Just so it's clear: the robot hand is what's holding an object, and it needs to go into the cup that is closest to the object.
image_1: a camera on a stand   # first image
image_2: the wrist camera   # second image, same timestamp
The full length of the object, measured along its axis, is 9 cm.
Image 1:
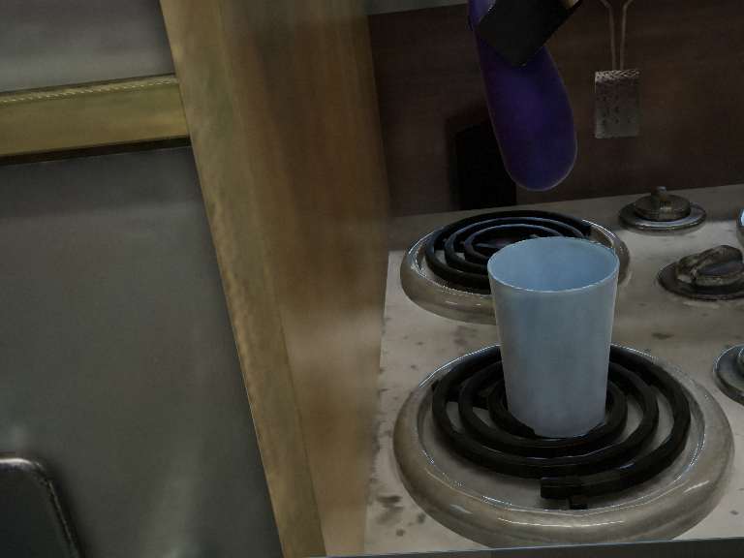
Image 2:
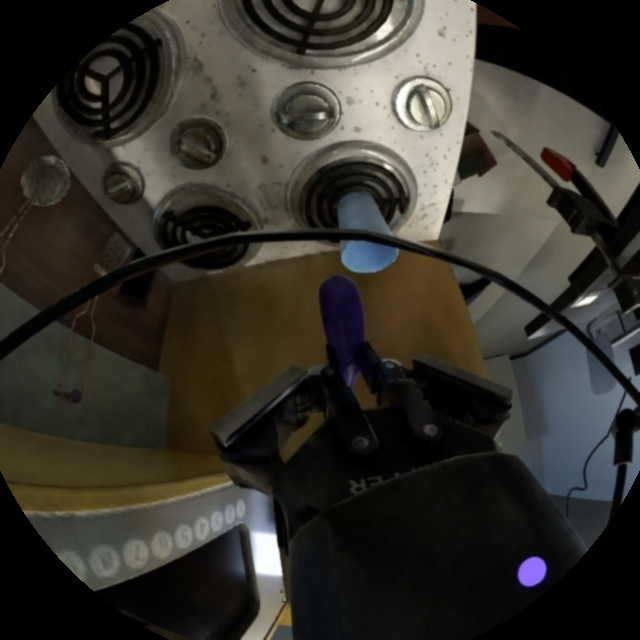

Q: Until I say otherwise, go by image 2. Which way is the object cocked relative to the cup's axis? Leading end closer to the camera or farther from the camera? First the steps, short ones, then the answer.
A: Leading end at (335, 276)
50 mm back along its center line: (345, 340)
If it were straight, that would be at (343, 336)
The difference has a component of 6.4 px farther from the camera
At about 0.54 px/mm, that's 6.4 / 0.54 = 11.9 mm
Its rear end leans asin(11.9 / 50) = 14° that way, so its leading end points closer to the camera
Final answer: closer
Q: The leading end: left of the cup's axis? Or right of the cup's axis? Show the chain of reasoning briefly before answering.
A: Leading end at (335, 276), cup at (370, 255)
Gap along the axis ≈ 19.0 mm
Pushed straight in, it lands at (332, 257)
Its miss has a component of 37.1 px left
Scale that way ≈ 1.22 px/mm
Offset = 37.1 / 1.22 = 30.4 mm
Final answer: left
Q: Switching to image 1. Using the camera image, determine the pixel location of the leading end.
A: (547, 186)
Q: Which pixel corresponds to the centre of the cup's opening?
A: (552, 262)
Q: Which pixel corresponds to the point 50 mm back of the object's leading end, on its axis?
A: (512, 66)
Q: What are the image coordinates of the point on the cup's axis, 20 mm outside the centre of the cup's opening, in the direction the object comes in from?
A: (551, 212)
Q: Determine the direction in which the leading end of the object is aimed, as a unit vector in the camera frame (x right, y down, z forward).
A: [0.35, 0.84, 0.41]
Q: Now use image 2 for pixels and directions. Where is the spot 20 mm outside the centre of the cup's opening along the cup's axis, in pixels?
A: (375, 274)
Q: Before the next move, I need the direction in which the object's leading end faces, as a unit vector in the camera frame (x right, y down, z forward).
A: [-0.13, -0.97, 0.22]
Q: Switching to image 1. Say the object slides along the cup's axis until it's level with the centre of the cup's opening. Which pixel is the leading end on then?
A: (549, 230)
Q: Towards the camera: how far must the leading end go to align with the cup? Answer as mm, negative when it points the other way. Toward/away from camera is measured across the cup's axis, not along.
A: 30.9
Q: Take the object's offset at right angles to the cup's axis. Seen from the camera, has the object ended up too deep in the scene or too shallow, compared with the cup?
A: Too deep
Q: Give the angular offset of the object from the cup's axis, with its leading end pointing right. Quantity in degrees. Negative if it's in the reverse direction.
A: 13
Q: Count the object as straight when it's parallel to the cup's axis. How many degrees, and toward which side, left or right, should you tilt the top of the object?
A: 13 degrees, right
